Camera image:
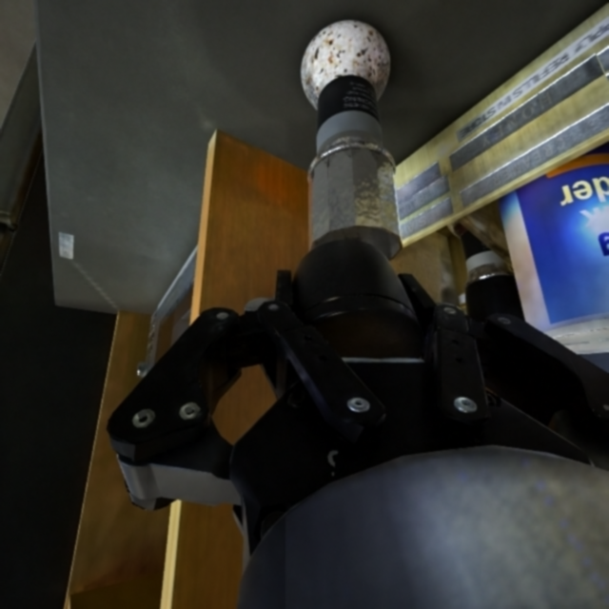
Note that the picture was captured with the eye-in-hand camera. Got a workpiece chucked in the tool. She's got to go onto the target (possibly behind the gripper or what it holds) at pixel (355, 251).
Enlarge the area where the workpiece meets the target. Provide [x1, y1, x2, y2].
[250, 150, 480, 380]
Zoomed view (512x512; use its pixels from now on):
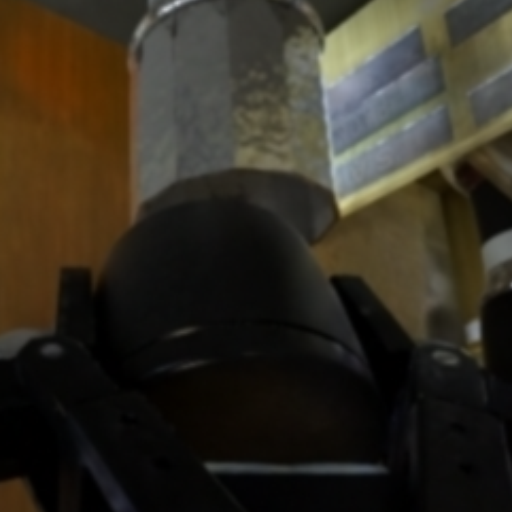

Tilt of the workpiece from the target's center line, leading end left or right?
left

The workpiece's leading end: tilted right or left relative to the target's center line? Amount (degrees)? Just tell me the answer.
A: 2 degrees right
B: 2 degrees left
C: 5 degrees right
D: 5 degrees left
D

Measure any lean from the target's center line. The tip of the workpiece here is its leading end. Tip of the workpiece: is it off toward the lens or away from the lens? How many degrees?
Away from the lens, 25°

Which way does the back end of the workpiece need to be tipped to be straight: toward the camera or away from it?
The back end needs to be tipped away from the camera.
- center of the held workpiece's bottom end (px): [204, 288]
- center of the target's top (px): [234, 225]
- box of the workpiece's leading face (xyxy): [96, 197, 313, 361]
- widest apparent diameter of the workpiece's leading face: 219 px
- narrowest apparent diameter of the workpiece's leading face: 162 px
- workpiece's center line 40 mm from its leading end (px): [226, 420]
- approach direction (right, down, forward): [-0.01, -0.94, 0.33]
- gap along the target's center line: 16 mm
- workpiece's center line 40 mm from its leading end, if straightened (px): [213, 456]
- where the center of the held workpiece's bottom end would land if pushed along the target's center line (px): [200, 226]
